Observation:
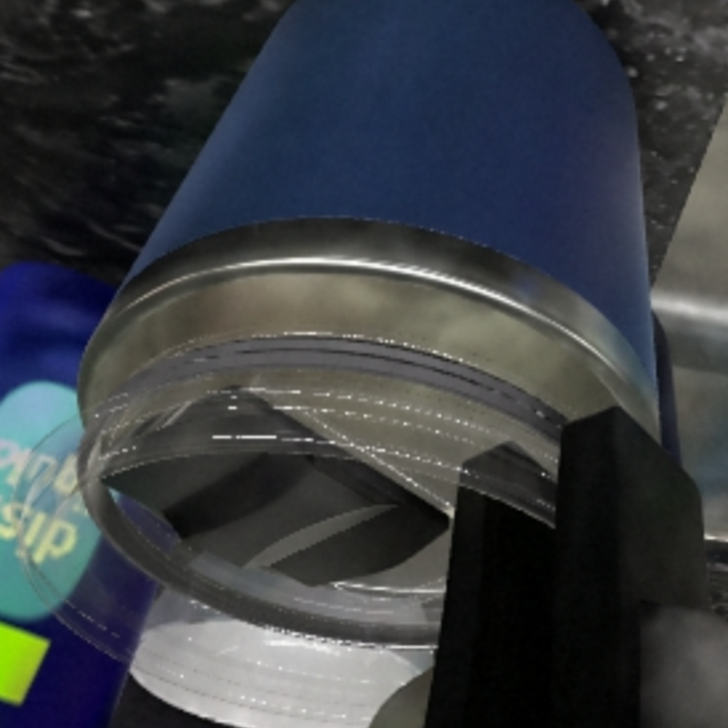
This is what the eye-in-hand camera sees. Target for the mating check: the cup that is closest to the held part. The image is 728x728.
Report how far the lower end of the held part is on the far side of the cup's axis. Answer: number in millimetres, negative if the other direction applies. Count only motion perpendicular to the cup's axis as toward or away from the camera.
3.6
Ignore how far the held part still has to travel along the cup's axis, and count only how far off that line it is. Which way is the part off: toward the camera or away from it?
Away from the camera, 3.6 mm.
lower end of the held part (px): (365, 497)
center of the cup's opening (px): (372, 469)
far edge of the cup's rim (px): (346, 587)
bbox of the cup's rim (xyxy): [95, 280, 638, 593]
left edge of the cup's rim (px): (94, 418)
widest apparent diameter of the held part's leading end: 527 px
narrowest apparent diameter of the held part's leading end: 281 px
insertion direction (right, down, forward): [0.05, -0.67, 0.74]
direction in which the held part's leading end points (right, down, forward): [0.05, -0.67, 0.74]
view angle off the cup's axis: 58°
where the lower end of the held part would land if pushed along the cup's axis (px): (368, 481)
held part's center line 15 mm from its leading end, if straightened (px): (344, 591)
